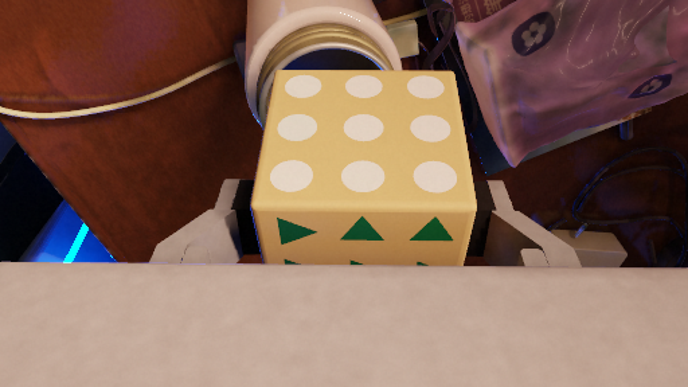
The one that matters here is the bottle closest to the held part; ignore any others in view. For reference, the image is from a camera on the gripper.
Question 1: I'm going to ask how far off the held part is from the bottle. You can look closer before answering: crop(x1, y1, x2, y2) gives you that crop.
crop(150, 0, 530, 380)
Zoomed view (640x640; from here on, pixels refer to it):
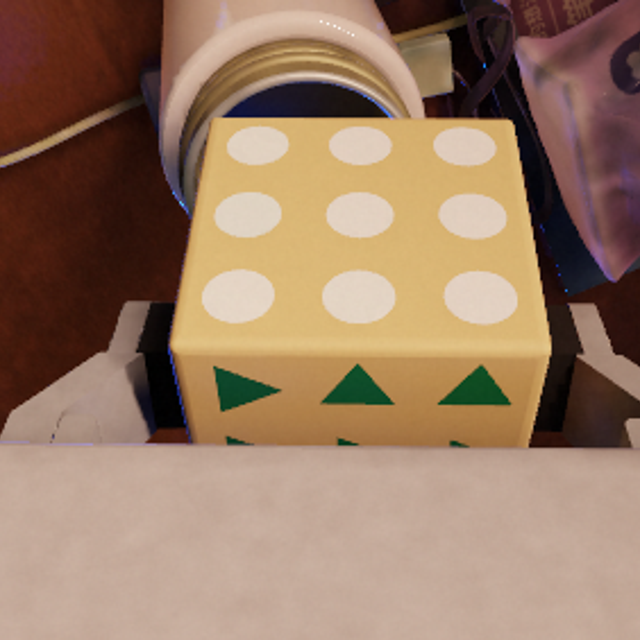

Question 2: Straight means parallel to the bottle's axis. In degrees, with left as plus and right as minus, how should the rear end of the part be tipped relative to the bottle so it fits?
-11°

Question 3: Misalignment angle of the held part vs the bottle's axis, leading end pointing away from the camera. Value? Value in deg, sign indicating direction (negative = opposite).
-10

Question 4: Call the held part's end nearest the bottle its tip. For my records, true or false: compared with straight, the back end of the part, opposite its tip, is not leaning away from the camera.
False

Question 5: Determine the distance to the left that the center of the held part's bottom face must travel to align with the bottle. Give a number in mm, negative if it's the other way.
9.2

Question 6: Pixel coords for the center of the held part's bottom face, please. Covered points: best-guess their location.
(359, 226)

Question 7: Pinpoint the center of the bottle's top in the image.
(304, 187)

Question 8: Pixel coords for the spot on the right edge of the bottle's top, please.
(421, 155)

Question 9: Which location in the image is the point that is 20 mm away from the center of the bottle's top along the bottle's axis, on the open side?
(315, 233)

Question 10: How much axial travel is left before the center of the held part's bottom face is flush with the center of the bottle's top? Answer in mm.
18.5 mm

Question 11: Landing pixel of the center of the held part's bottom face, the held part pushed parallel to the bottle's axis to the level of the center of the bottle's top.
(346, 185)

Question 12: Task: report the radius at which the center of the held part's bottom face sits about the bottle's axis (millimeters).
9.5
